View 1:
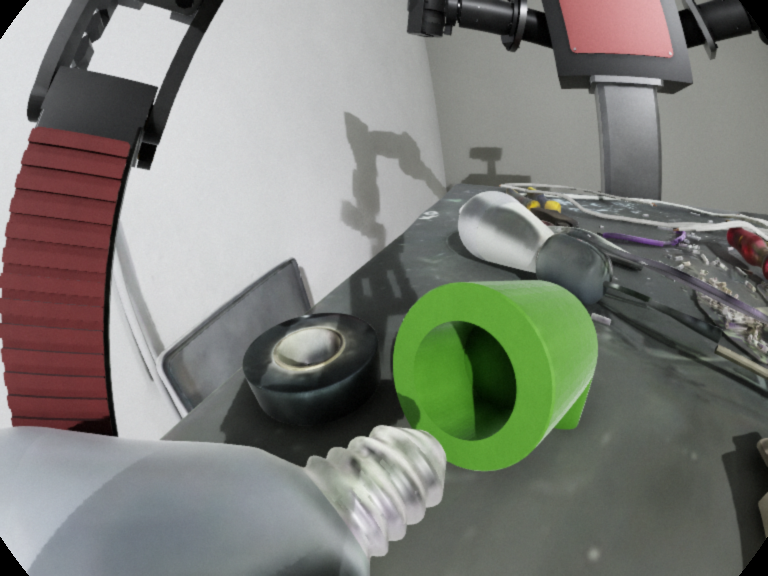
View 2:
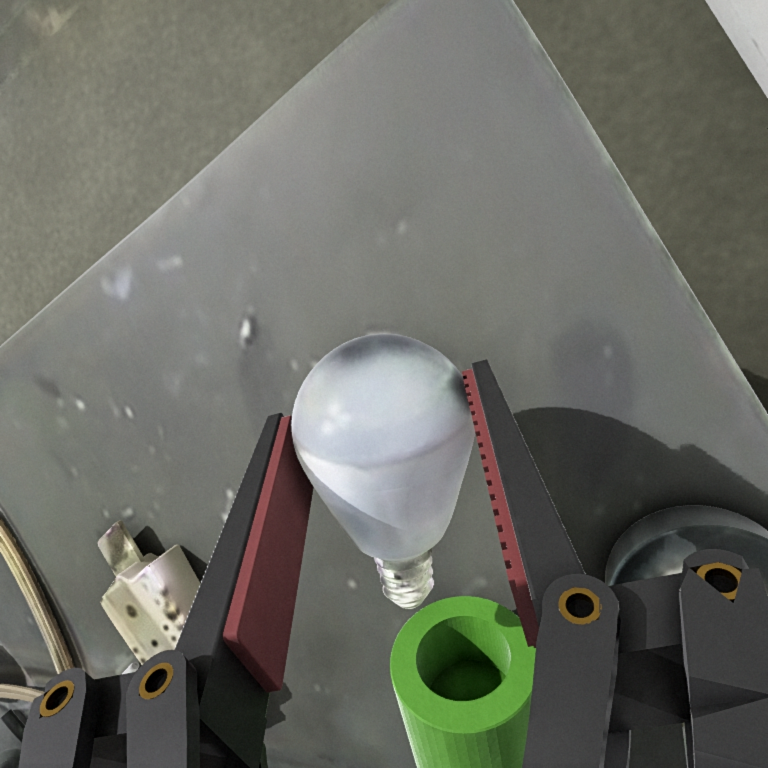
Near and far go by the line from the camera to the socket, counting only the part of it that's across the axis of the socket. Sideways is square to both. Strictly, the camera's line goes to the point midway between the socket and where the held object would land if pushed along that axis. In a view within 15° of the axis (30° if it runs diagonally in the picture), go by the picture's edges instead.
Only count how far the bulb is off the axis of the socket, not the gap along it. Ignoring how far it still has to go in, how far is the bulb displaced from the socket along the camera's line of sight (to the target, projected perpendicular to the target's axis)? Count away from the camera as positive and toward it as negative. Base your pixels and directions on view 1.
-9.5 mm

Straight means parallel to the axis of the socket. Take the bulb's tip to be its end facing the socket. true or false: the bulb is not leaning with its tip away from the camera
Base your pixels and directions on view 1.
true

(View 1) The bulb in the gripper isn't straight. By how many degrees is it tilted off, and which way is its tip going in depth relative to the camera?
9.2°, tip toward the camera

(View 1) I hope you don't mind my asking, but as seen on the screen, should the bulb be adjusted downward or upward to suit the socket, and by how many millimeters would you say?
Upward, 9.3 mm

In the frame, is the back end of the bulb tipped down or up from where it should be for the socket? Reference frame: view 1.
down
